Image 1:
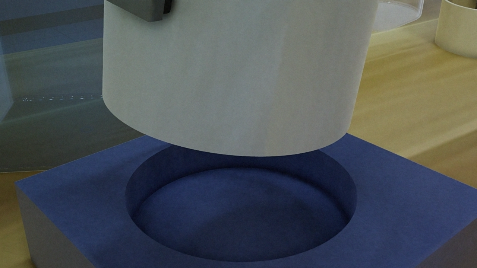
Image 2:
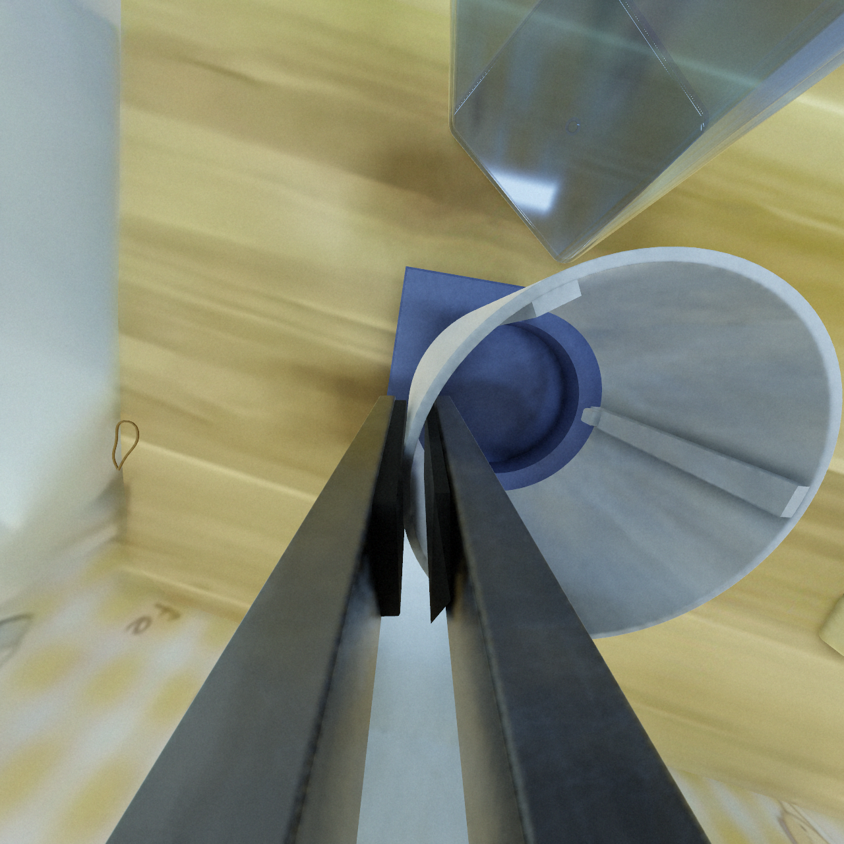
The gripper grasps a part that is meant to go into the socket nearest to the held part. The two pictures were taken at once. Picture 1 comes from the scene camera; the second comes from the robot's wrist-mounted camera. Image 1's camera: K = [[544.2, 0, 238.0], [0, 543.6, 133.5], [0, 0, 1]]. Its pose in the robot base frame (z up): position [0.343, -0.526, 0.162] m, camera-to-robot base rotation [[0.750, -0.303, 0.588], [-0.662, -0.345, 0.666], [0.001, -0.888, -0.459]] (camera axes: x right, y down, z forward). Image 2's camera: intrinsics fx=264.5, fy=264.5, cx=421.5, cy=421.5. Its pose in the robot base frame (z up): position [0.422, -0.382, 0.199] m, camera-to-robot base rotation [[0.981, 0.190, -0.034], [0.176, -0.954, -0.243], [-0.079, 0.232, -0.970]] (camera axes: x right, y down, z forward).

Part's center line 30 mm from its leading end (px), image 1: [239, 9]
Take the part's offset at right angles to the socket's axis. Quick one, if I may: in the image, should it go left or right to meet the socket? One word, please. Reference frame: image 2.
right
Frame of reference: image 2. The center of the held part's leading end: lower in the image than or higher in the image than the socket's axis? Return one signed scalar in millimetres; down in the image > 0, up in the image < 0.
-2.7
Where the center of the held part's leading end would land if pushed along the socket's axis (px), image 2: [492, 396]
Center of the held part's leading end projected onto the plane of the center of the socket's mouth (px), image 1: [229, 187]
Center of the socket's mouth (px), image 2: [498, 401]
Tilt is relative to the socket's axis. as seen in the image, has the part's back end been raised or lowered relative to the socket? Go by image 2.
it's been lowered.
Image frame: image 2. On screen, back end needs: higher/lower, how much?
Higher, 4°
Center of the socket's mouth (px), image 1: [241, 185]
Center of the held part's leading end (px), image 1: [228, 97]
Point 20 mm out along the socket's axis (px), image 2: [506, 408]
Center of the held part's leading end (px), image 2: [507, 408]
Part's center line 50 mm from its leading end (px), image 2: [576, 463]
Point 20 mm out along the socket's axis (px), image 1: [241, 137]
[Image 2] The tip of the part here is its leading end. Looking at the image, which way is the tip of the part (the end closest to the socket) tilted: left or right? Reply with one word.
left
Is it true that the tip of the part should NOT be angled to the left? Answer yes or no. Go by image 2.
yes
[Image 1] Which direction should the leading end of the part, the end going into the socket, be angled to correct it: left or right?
right
